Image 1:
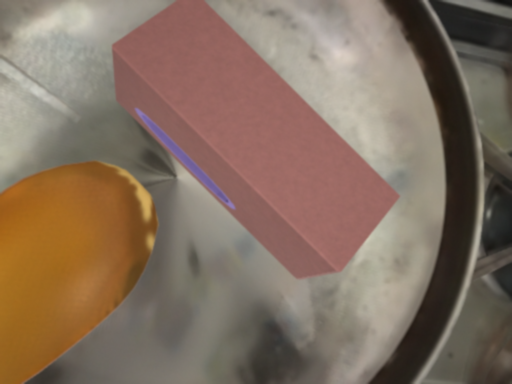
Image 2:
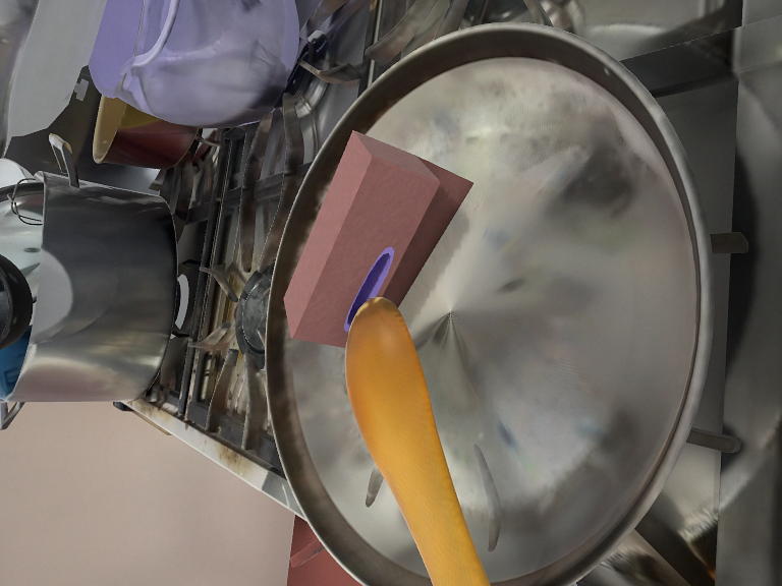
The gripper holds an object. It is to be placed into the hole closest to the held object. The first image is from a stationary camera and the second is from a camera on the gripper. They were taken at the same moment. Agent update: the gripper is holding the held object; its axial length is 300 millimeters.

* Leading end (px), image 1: [138, 182]
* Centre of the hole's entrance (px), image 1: [185, 159]
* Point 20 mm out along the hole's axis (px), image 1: [141, 198]
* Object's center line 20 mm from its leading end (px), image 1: [85, 227]
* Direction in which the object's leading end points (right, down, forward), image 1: [0.66, -0.66, 0.37]
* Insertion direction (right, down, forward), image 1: [0.65, -0.66, 0.38]
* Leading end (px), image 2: [357, 316]
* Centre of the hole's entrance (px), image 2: [368, 291]
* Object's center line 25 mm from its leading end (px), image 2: [372, 354]
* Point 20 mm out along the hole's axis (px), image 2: [379, 316]
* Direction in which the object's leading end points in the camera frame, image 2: [-0.28, -0.56, 0.78]
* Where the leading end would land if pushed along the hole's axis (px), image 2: [348, 291]
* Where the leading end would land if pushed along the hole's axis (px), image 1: [182, 144]

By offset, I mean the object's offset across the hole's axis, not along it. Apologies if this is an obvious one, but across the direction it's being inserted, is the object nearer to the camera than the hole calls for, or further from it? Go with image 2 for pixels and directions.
nearer
